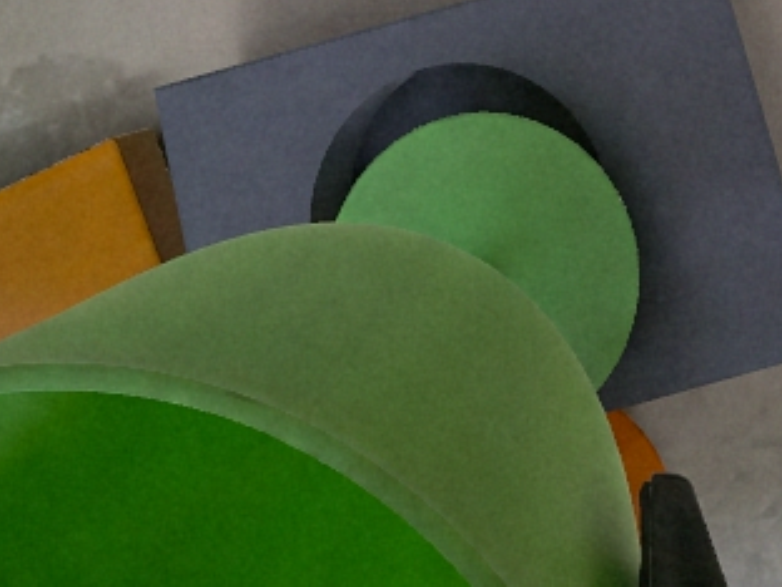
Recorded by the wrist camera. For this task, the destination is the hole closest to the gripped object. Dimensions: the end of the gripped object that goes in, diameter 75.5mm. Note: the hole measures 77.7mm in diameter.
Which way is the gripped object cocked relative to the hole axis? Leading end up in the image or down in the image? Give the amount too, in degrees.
1° down
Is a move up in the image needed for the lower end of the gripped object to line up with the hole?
yes
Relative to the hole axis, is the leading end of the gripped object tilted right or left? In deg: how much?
0°
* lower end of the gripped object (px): [482, 273]
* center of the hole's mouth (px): [459, 217]
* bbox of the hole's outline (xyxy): [310, 63, 610, 378]
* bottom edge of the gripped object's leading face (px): [479, 442]
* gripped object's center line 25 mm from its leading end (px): [462, 307]
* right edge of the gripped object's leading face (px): [639, 274]
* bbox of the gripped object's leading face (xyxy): [327, 112, 638, 442]
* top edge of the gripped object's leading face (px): [485, 112]
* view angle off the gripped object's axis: 18°
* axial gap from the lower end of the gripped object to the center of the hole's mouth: 13 mm
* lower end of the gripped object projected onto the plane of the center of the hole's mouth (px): [491, 257]
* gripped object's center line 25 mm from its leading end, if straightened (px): [461, 309]
